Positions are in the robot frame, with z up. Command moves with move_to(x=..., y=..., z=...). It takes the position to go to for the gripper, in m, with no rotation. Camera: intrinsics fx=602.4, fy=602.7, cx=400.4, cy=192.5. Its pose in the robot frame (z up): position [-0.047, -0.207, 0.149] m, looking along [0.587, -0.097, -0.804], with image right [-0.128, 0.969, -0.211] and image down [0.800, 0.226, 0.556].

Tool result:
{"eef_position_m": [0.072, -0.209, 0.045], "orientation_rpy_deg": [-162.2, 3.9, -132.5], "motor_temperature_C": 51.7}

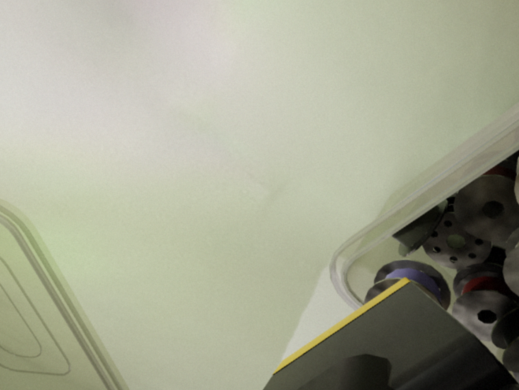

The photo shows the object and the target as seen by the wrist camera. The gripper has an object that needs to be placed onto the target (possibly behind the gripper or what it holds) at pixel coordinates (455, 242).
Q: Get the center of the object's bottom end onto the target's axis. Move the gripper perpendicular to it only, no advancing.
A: move_to(x=0.071, y=-0.201, z=0.045)
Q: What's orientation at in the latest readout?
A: [-162.2, 3.9, -132.5]
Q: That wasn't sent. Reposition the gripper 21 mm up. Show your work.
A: Now at [0.072, -0.209, 0.045]
Move by [0.000, 0.000, 0.021]
x: 0.072 + 0.000 = 0.072
y: -0.209 + 0.000 = -0.209
z: 0.045 + 0.021 = 0.066
Answer: move_to(x=0.072, y=-0.209, z=0.066)
